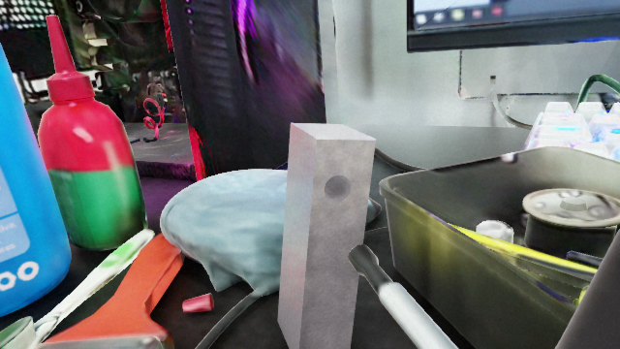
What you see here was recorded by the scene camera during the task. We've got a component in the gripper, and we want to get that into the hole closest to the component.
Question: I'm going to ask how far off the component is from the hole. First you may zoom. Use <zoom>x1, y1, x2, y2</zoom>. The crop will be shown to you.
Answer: <zoom>240, 119, 470, 349</zoom>
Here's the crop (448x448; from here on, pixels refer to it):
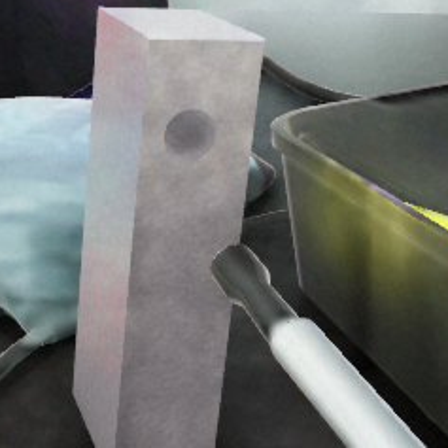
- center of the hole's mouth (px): (190, 135)
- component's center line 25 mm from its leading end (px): (352, 407)
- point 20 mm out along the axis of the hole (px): (248, 182)
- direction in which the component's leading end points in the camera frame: [-0.42, -0.46, 0.78]
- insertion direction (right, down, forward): [-0.32, -0.28, 0.91]
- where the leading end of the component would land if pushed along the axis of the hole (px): (160, 188)
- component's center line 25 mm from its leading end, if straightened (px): (335, 373)
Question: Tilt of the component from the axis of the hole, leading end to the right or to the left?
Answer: left
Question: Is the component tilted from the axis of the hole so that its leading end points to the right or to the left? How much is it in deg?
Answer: left, 7°
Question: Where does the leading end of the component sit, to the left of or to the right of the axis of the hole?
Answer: left
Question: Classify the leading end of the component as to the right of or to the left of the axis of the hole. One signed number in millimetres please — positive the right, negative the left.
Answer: -4.8
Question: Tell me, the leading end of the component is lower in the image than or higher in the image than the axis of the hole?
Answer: lower
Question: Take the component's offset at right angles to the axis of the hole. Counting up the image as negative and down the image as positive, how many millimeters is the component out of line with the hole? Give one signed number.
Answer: +8.1 mm
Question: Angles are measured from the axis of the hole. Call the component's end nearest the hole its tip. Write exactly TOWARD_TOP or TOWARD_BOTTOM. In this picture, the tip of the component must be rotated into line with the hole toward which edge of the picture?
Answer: TOWARD_BOTTOM
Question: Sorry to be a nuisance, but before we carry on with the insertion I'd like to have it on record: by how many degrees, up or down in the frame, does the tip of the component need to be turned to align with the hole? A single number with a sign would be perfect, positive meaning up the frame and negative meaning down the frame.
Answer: -12°
